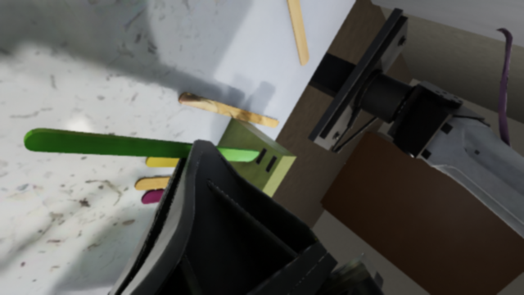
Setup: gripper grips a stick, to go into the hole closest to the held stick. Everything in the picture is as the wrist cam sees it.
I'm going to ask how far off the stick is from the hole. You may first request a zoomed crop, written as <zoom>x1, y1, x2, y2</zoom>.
<zoom>210, 100, 310, 200</zoom>
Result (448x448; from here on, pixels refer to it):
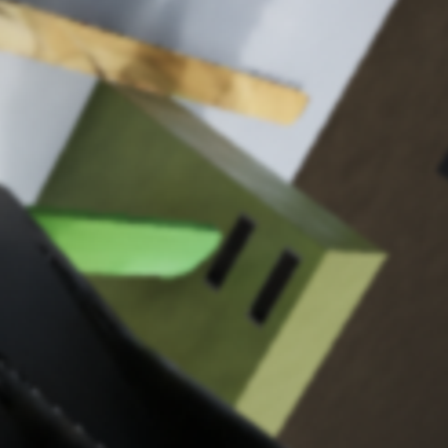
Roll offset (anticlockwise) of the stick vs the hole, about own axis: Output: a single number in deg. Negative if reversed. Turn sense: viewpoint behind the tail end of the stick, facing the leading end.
-16
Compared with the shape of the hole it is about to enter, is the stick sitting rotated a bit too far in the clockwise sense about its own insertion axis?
Yes
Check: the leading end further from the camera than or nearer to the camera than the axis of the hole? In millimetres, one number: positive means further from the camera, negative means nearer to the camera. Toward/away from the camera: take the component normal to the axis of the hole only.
0.7
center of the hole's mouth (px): (229, 252)
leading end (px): (205, 251)
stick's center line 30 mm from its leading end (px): (99, 243)
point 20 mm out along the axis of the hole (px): (164, 249)
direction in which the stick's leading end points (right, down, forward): [0.51, 0.07, 0.86]
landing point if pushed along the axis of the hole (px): (226, 252)
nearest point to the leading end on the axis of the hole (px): (209, 251)
